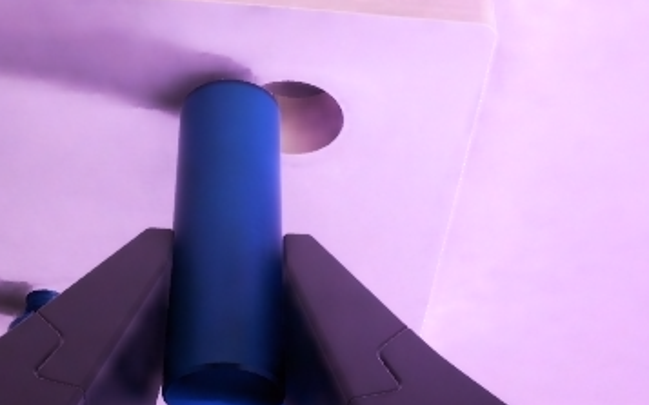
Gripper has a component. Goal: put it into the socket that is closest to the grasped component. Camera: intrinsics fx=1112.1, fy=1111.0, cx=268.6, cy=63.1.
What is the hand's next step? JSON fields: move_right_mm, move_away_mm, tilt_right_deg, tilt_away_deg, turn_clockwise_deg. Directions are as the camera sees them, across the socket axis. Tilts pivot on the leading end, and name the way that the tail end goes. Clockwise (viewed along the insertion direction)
{"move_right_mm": 9.8, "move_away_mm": 4.0, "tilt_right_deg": -5, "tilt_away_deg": -1, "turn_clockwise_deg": 0}
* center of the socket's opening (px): (290, 119)
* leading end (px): (230, 111)
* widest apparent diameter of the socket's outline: 105 px
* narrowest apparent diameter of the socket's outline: 72 px
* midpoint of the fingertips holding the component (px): (238, 251)
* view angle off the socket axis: 46°

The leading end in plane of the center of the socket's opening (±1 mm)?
no
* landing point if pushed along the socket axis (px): (232, 96)
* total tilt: 5°
